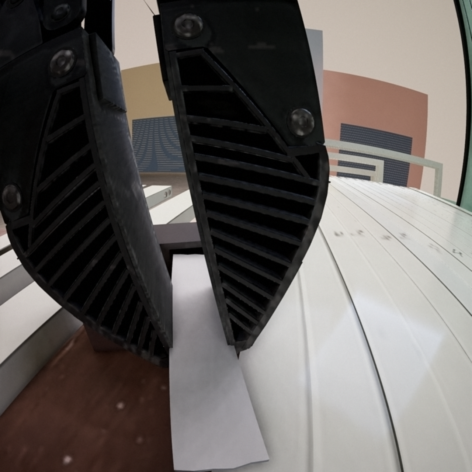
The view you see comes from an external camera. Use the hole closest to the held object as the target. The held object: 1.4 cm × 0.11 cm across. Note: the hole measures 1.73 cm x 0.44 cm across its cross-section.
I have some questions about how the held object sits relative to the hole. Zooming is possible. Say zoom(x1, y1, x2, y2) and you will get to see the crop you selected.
zoom(110, 220, 250, 360)
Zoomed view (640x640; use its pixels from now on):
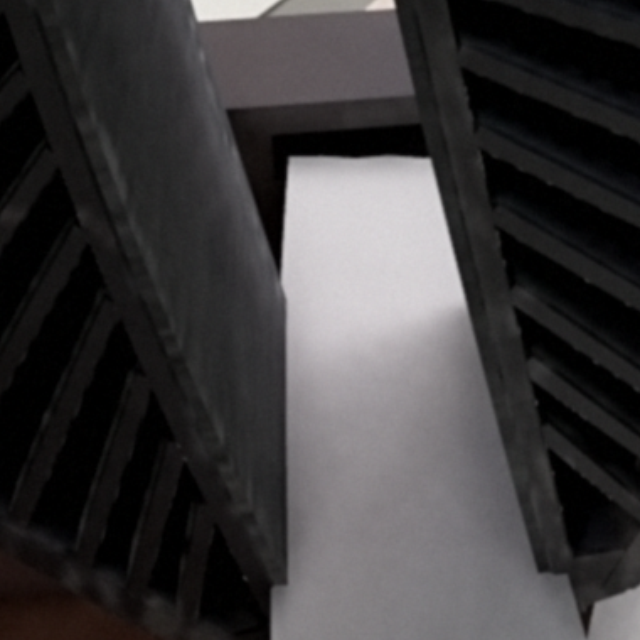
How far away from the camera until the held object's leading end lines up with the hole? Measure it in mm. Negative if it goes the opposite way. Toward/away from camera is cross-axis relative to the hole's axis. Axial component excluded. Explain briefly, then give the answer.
Leading end at (372, 162), hole at (372, 150)
Gap along the axis ≈ 2.0 mm
Pushed straight in, it lands at (369, 152)
Its miss has a component of 0.9 px farther from the camera
Scale that way ≈ 10.55 px/mm
Offset = 0.9 / 10.55 = 0.1 mm
So: -0.1
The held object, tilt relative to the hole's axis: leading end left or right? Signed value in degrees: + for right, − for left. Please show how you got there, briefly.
Leading end at (372, 162)
50 mm back along its center line: (424, 612)
If it were straight, that would be at (506, 610)
The difference has a component of 78.2 px left
At about 21.31 px/mm, that's 78.2 / 21.31 = 3.7 mm
Its rear end leans asin(3.7 / 50) = 4° that way, so its leading end points right
So: 4
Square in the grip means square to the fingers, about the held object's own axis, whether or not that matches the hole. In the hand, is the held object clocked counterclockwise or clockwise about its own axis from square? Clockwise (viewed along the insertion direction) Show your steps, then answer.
Across its leading end, its midline runs from (289, 162) to (454, 161)
Square in the fingers, that would run from (292, 180) to (452, 142)
So it's rolled about 14° clockwise
So: Clockwise
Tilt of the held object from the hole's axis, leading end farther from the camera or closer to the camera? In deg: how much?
Farther, 2°
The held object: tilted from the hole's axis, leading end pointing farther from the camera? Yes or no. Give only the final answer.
Yes
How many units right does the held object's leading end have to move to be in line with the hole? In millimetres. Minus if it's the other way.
0.2
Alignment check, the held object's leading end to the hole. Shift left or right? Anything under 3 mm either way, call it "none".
none
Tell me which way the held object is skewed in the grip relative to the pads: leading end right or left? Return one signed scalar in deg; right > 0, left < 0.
0
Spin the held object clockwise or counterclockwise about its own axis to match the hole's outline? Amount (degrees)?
Counterclockwise, 3°
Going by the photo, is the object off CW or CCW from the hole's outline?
It's off 3° CW.
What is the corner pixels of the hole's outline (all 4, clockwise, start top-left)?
(270, 134), (470, 119), (471, 165), (274, 181)
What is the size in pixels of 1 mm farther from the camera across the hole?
10.6
